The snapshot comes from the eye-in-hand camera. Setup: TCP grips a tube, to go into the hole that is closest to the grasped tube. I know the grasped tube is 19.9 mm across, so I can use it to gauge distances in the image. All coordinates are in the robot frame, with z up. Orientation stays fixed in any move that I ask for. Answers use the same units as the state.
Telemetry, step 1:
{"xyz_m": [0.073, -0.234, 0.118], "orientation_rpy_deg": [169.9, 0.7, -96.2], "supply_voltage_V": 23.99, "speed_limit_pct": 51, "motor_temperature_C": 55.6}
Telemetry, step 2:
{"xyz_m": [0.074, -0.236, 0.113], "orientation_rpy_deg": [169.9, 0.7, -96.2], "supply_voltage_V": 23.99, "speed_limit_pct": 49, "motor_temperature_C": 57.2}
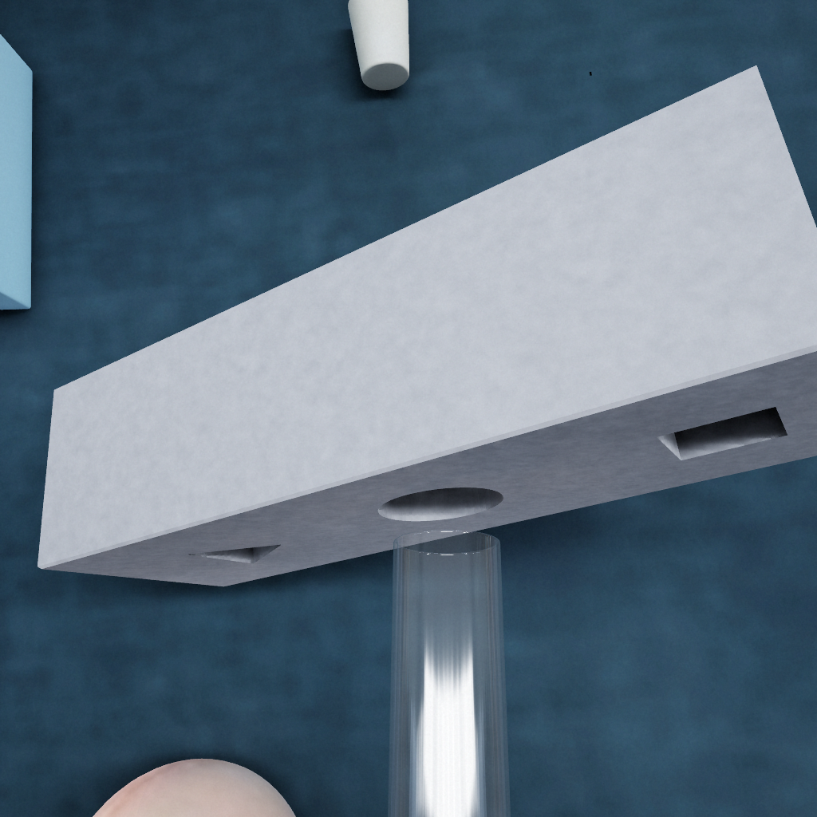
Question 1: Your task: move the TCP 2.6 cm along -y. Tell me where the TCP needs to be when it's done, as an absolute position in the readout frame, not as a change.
[0.074, -0.262, 0.113]

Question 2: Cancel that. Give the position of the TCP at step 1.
[0.073, -0.234, 0.118]

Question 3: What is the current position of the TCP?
[0.074, -0.236, 0.113]
